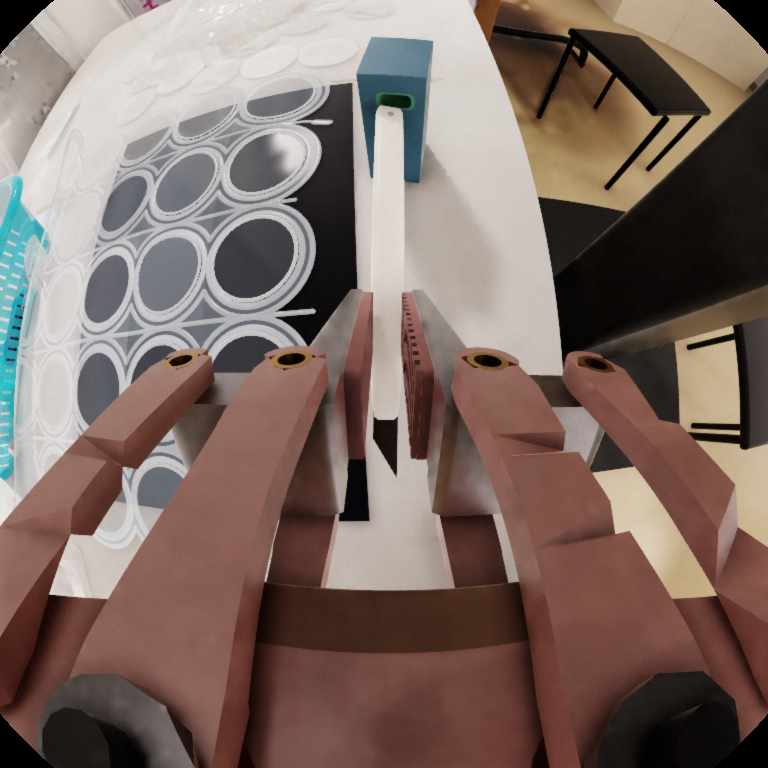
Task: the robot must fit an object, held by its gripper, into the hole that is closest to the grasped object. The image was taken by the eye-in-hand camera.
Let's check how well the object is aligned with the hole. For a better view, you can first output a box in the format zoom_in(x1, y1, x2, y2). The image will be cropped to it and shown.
zoom_in(350, 80, 450, 180)
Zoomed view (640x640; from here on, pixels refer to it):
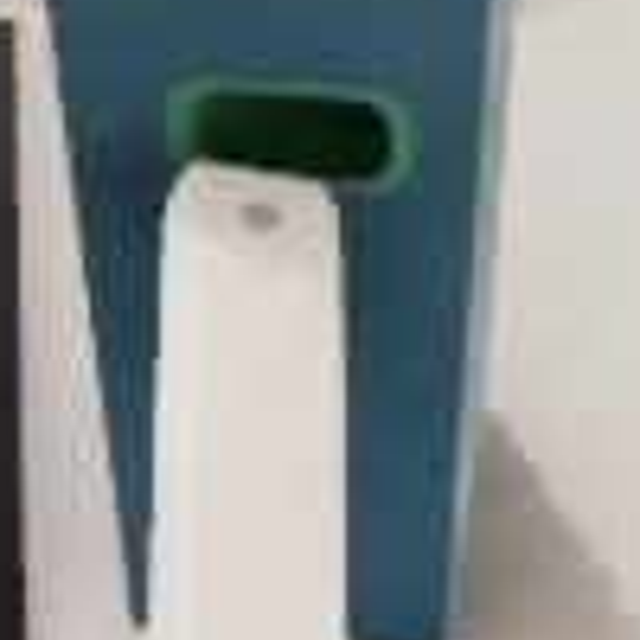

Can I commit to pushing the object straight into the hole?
Not yet. Swing the object's back end 8.0° left and 2.7° to the far side, pivoting on its leading end. Roll it 15.1° counterclockwise, as seen from its back end. Shift the object 1.7 mm right and 2.9 mm to the near side. Then slide it straight in.

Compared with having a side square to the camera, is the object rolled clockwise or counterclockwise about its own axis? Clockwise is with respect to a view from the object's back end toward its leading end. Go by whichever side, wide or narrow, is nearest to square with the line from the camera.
clockwise
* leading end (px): (252, 186)
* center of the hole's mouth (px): (289, 135)
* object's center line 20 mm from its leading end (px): (250, 363)
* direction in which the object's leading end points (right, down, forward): [0.01, -1.00, 0.09]
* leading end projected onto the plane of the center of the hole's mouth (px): (259, 158)
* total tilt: 8.4°
